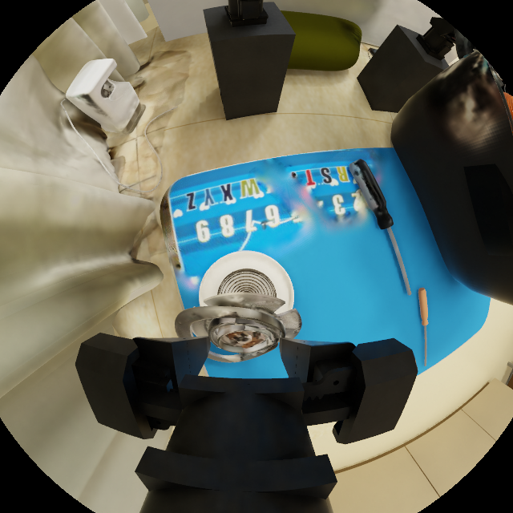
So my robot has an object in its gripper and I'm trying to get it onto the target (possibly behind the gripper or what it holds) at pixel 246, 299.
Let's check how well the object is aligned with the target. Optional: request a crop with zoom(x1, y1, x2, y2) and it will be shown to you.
zoom(160, 180, 360, 380)
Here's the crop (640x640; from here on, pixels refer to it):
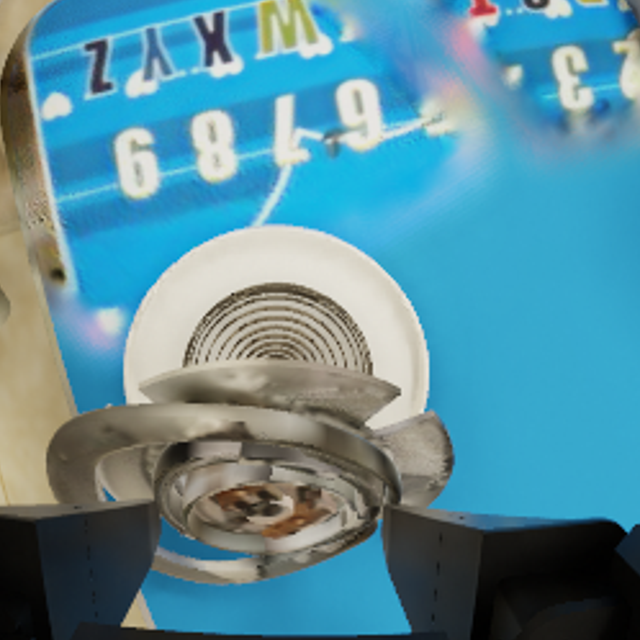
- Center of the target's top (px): (275, 382)
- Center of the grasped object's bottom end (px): (271, 472)
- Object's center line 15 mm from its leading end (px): (270, 521)
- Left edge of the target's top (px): (122, 372)
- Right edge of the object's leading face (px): (448, 473)
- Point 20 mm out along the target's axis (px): (274, 402)
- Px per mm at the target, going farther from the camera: 2.7
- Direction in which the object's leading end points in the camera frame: [-0.01, -0.65, 0.76]
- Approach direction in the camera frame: [-0.03, -0.11, 0.99]

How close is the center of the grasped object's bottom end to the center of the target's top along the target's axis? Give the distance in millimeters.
Can't tell exactly from this far: roughly 34 to 58 mm. A closer look would settle it.
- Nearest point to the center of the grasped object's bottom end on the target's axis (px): (273, 440)
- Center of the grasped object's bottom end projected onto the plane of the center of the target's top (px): (274, 409)

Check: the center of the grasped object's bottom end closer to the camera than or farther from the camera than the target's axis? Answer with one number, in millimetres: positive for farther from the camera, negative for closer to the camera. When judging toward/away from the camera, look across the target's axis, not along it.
9.8

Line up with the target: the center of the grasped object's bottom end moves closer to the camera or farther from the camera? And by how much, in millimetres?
Closer, 9.8 mm

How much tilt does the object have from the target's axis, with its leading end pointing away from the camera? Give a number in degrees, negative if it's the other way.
-34

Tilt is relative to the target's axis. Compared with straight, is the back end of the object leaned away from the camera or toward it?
Away from the camera
